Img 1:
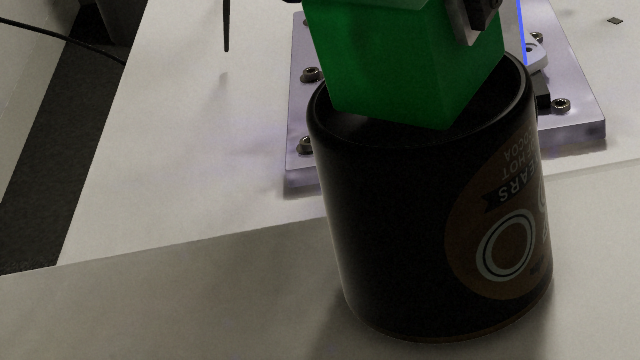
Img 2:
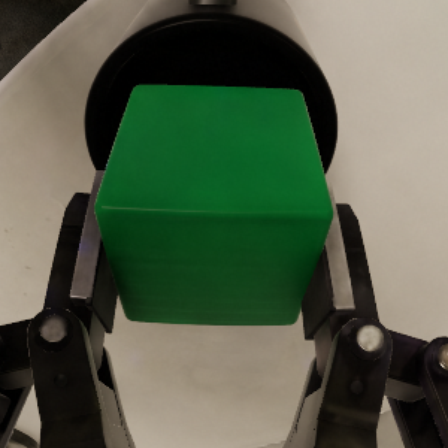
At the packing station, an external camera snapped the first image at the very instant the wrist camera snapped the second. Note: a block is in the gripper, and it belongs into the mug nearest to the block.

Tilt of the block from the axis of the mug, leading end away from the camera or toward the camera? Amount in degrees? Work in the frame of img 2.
toward, 7 deg
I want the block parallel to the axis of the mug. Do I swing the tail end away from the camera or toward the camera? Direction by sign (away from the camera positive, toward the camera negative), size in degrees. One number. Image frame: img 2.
-7
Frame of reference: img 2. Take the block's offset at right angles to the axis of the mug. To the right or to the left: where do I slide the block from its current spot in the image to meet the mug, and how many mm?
To the left, 2.3 mm
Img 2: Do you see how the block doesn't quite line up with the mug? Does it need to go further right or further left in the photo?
It needs to go further left.
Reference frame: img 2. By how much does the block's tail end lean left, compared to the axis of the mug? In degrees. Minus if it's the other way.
-1
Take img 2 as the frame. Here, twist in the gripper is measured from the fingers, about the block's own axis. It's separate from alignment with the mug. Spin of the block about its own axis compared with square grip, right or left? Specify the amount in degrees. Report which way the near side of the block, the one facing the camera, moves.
left, 1 deg
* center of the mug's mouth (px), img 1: [415, 90]
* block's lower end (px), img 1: [419, 82]
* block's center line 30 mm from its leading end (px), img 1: [404, 15]
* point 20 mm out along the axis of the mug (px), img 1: [407, 43]
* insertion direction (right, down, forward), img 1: [0.20, 0.81, 0.55]
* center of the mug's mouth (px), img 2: [209, 145]
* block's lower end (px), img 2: [216, 150]
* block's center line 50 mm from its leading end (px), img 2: [212, 282]
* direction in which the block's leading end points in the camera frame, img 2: [0.00, -0.63, 0.78]
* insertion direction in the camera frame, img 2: [0.01, -0.53, 0.85]
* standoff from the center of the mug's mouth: 3.6 mm
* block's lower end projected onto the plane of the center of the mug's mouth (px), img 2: [216, 144]
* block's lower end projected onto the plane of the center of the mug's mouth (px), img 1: [421, 90]
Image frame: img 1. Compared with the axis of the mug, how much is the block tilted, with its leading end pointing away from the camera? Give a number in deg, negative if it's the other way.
+6
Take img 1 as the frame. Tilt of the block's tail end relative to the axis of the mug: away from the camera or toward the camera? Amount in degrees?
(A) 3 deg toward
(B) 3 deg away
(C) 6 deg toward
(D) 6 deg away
C
